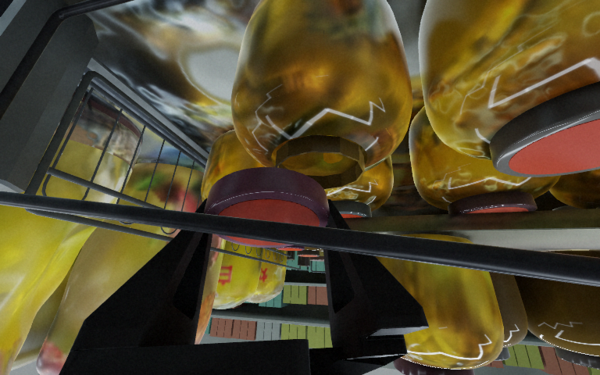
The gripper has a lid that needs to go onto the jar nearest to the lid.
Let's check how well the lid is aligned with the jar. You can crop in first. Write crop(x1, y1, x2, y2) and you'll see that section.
crop(120, 0, 460, 340)
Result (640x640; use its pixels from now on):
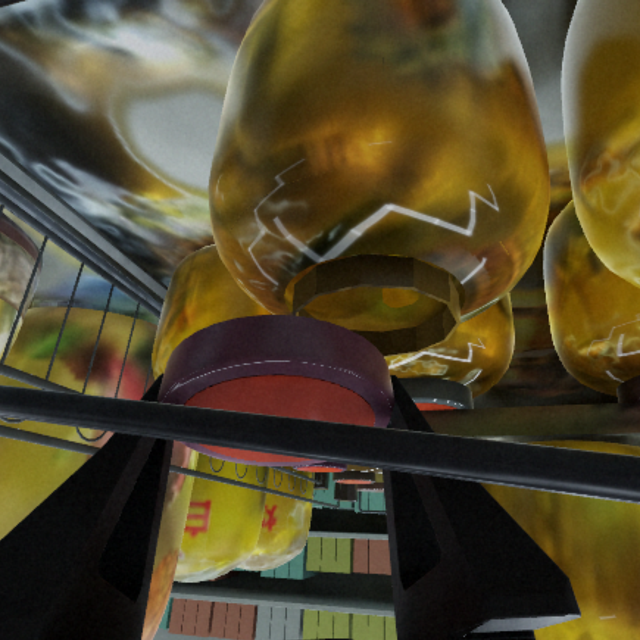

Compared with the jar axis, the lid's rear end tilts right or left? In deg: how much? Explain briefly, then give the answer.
Leading end at [281, 385]
10 mm back along its center line: [280, 412]
If it were straight, that would be at [278, 414]
The difference has a component of 2.4 px right
At about 3.12 px/mm, that's 2.4 / 3.12 = 0.8 mm
Its rear end leans asin(0.8 / 10) = 5° that way, so its leading end points left
Final answer: 5 degrees right

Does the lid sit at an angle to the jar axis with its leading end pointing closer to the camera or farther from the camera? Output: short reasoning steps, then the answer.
If it were straight, the lid would be seen about 73° from end-on
It's seen about 59° from end-on
Its rear end leans 73 - 59 = 14° closer to the camera, so its leading end points farther from the camera
Final answer: farther

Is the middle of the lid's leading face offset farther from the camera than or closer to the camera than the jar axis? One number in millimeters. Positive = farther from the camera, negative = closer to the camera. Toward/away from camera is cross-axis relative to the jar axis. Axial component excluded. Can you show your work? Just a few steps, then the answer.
Leading end at [281, 385], jar at [374, 327]
Gap along the axis ≈ 26.4 mm
Pushed straight on, it lands at [287, 314]
Its miss has a component of 9.2 px closer to the camera
Scale that way ≈ 1.21 px/mm
Offset = 9.2 / 1.21 = 7.6 mm
Final answer: -7.6
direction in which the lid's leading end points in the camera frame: [-0.05, -0.81, 0.58]
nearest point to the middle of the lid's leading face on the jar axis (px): [374, 395]
